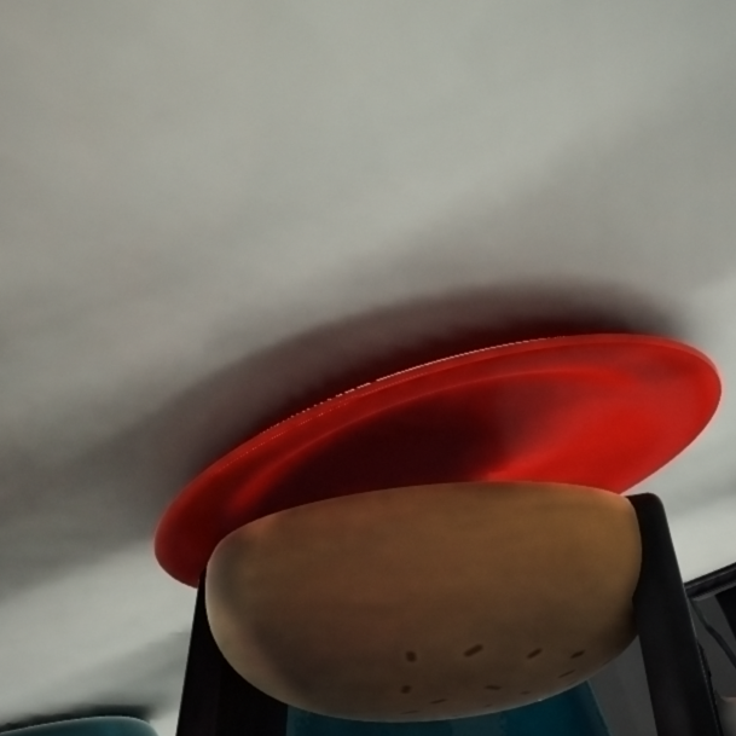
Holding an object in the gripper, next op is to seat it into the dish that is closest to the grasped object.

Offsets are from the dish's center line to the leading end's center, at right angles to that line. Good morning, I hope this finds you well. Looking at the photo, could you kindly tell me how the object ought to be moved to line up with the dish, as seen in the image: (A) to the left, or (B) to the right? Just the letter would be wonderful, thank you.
B
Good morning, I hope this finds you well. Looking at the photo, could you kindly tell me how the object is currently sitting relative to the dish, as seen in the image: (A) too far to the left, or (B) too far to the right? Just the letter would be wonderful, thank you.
A
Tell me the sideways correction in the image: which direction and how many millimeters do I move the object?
Right, 4.3 mm
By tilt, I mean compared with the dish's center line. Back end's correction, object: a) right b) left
a
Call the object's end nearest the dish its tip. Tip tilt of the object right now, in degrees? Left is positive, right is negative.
-12°
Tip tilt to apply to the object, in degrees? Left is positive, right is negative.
+12°
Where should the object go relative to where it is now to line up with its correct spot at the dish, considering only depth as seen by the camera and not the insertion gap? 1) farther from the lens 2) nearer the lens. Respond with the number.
1
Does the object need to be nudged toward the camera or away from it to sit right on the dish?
Away from it
